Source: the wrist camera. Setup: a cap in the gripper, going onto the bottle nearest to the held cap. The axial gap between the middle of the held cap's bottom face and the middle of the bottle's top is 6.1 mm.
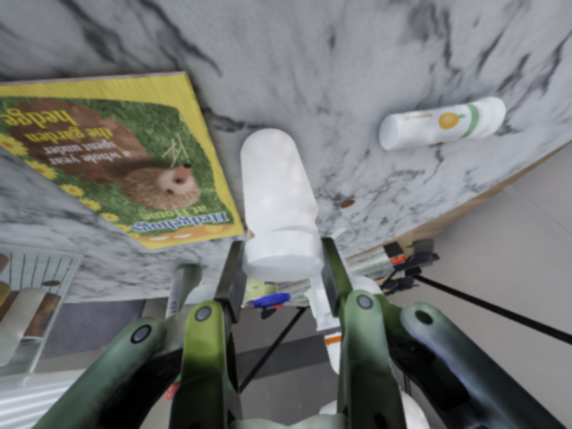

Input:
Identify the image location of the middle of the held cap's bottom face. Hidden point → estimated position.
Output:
(283, 249)
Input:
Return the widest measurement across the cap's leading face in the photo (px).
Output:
79 px
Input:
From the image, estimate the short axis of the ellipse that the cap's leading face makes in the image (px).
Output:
33 px
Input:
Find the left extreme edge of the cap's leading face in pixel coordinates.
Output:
(245, 252)
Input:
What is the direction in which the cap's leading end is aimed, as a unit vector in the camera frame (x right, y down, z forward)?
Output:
[-0.05, -0.82, 0.57]
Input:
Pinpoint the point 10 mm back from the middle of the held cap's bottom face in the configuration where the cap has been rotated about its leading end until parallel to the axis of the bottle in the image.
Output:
(286, 265)
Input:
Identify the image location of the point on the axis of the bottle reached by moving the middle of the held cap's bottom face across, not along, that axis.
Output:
(289, 251)
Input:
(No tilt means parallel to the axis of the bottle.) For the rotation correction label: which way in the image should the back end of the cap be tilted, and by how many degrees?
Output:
Right, 8°
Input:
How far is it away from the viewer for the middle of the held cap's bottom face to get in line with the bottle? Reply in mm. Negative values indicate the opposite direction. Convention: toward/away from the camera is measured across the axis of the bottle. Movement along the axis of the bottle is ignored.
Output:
4.6
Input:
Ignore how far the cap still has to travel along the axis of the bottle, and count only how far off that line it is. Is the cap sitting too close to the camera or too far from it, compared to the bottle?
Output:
Too close
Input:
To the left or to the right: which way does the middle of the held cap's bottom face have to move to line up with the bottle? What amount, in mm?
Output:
Right, 3.5 mm
